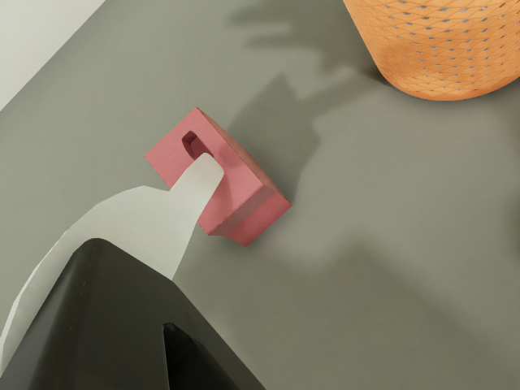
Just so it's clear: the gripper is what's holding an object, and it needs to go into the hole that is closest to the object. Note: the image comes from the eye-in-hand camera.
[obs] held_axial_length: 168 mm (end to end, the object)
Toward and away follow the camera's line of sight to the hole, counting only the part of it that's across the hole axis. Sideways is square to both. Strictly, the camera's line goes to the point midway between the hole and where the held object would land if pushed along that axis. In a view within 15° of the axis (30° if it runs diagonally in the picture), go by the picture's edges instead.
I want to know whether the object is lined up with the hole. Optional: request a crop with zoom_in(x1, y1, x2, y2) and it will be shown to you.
zoom_in(160, 70, 310, 220)
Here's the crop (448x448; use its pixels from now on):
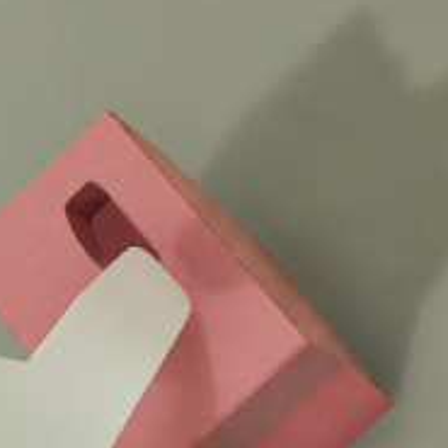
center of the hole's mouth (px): (108, 236)
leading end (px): (160, 277)
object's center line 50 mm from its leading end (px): (118, 334)
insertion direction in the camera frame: [0.21, 0.09, 0.97]
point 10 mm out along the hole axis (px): (82, 222)
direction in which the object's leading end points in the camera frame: [-0.01, -0.18, 0.98]
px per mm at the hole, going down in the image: 7.2
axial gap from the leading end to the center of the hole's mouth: 6.2 mm
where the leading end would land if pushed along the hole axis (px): (174, 284)
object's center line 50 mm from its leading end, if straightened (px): (9, 200)
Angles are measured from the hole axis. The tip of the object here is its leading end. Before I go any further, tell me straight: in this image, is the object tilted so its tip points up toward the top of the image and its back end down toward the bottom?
Yes
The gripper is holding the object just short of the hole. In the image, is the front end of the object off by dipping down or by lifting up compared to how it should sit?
up
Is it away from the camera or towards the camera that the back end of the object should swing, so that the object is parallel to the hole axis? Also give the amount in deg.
away, 19°
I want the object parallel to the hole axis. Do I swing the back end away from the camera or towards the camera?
away
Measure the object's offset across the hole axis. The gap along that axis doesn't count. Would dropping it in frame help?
No
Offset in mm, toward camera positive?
11.9 mm
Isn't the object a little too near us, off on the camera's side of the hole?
Yes
